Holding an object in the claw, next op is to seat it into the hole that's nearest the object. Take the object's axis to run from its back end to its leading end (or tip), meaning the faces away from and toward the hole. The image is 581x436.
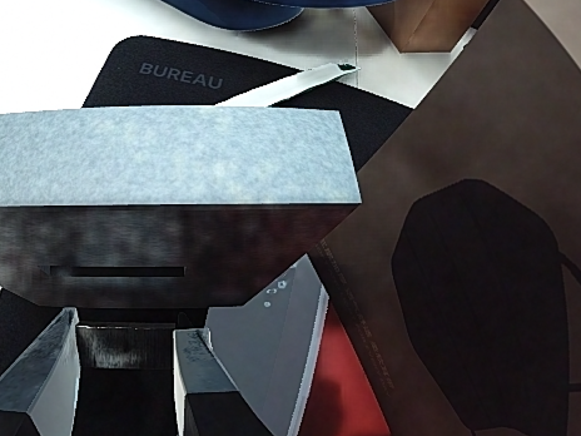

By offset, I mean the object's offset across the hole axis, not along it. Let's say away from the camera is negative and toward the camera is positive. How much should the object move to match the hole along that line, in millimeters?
+21 mm

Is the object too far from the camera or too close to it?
Too far from the camera, by 21 mm.

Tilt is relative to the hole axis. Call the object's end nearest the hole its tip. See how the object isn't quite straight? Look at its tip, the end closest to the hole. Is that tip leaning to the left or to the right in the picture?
Left

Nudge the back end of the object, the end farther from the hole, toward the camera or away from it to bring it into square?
Toward the camera

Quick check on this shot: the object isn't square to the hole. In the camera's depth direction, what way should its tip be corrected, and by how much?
Away from the camera, 19°

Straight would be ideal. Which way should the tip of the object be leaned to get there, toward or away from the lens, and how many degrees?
Away from the lens, 19°

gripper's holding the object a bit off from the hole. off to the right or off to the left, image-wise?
to the right

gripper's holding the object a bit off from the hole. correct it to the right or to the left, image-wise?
to the left

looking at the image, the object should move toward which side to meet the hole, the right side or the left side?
the left side
